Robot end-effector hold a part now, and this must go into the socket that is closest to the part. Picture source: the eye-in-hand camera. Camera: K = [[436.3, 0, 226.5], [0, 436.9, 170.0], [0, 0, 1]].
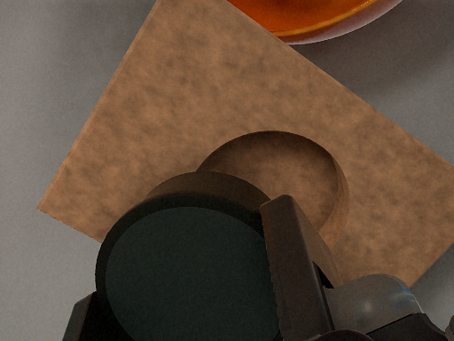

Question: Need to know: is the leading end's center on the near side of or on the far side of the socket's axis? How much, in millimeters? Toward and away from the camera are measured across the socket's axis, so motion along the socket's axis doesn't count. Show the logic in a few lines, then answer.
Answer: Leading end at (209, 248), socket at (267, 210)
Gap along the axis ≈ 4.4 mm
Pushed straight in, it lands at (209, 240)
Its miss has a component of 22.7 px to the far side
Scale that way ≈ 3.25 px/mm
Offset = 22.7 / 3.25 = 7.0 mm
Answer: far side, 7.0 mm
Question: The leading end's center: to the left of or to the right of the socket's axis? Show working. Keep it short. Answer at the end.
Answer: Leading end at (209, 248), socket at (267, 210)
Gap along the axis ≈ 4.4 mm
Pushed straight in, it lands at (209, 240)
Its miss has a component of 61.6 px left
Scale that way ≈ 3.68 px/mm
Offset = 61.6 / 3.68 = 16.7 mm
Answer: left
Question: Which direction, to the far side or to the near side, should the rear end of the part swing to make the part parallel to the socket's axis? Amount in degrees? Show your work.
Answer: Leading end at (209, 248)
20 mm back along its center line: (195, 292)
If it were straight, that would be at (208, 296)
The difference has a component of 5.3 px to the near side
At about 3.73 px/mm, that's 5.3 / 3.73 = 1.4 mm
Its rear end leans asin(1.4 / 20) = 4° that way, so its leading end points to the far side
Answer: far side, 4°
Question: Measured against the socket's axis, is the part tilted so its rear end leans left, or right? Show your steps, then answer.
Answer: Leading end at (209, 248)
20 mm back along its center line: (195, 292)
If it were straight, that would be at (208, 296)
The difference has a component of 13.2 px left
At about 4.49 px/mm, that's 13.2 / 4.49 = 2.9 mm
Its rear end leans asin(2.9 / 20) = 8° that way, so its leading end points right
Answer: left
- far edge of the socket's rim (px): (274, 278)
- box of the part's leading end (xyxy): [129, 170, 292, 317]
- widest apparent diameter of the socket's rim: 166 px
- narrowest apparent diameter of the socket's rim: 147 px
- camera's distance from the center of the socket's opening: 11.8 cm
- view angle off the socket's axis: 28°
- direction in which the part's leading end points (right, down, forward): [0.12, -0.32, 0.94]
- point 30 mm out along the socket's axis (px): (285, 276)
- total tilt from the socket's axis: 9°
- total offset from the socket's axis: 18.1 mm
